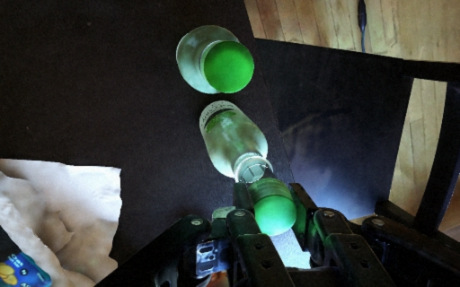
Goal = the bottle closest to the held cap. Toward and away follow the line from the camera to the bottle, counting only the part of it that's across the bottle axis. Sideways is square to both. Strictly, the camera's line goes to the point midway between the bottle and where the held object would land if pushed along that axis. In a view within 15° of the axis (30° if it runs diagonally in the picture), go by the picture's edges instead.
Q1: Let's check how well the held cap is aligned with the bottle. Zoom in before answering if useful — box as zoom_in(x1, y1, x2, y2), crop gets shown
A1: zoom_in(220, 160, 320, 260)
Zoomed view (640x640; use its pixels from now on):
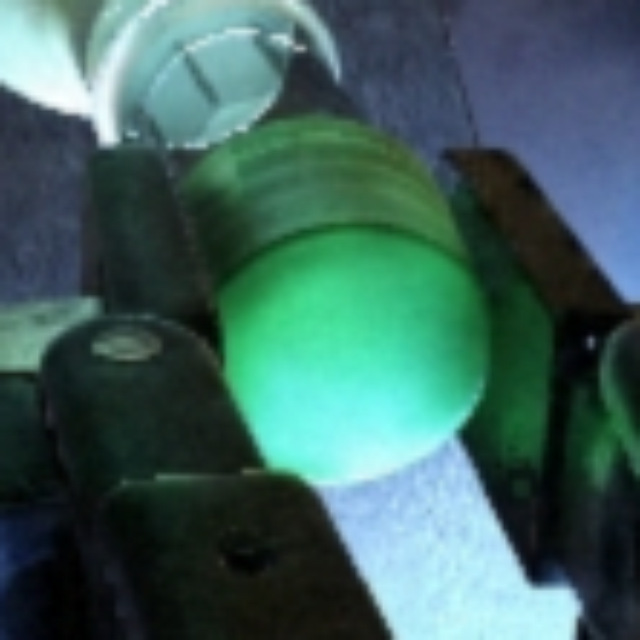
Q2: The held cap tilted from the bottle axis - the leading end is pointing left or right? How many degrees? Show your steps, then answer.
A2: Leading end at (303, 242)
10 mm back along its center line: (324, 305)
If it were straight, that would be at (339, 300)
The difference has a component of 16.0 px left
At about 11.94 px/mm, that's 16.0 / 11.94 = 1.3 mm
Its back end leans asin(1.3 / 10) = 7° that way, so its leading end points right
Answer: Right, 7°
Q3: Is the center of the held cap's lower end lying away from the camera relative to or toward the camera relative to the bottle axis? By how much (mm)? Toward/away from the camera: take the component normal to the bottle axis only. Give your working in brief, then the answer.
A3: Leading end at (303, 242), bottle at (269, 175)
Gap along the axis ≈ 9.0 mm
Pushed straight on, it lands at (273, 195)
Its miss has a component of 18.6 px away from the camera
Scale that way ≈ 9.22 px/mm
Offset = 18.6 / 9.22 = 2.0 mm
Answer: Away, 2.0 mm
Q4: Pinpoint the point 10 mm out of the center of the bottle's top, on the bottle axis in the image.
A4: (302, 227)
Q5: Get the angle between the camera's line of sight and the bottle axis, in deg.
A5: 32°
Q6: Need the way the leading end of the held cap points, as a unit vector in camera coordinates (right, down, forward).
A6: [-0.06, -0.36, 0.93]
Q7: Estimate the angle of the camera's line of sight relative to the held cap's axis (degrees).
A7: 33°
